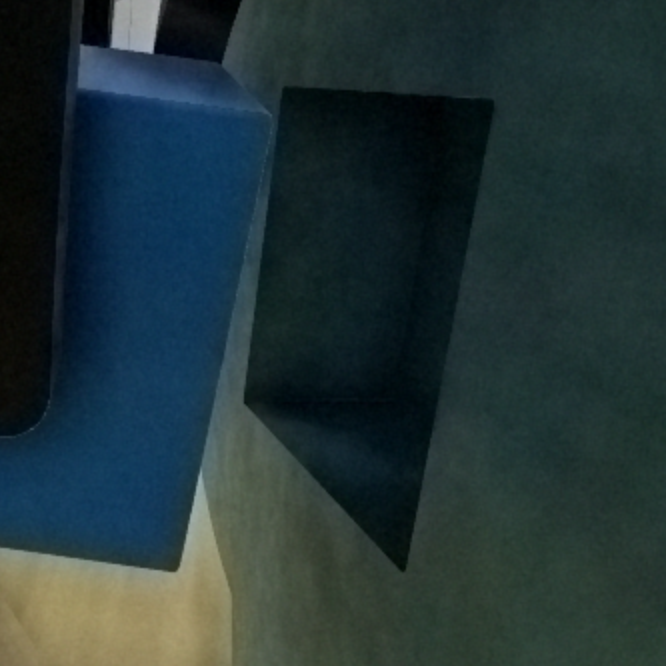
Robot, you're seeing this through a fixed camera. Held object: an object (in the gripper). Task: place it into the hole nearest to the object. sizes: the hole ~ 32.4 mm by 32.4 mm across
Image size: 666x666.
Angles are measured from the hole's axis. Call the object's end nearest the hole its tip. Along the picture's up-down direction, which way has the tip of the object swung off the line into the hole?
Downward

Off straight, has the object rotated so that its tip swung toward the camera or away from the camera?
Toward the camera
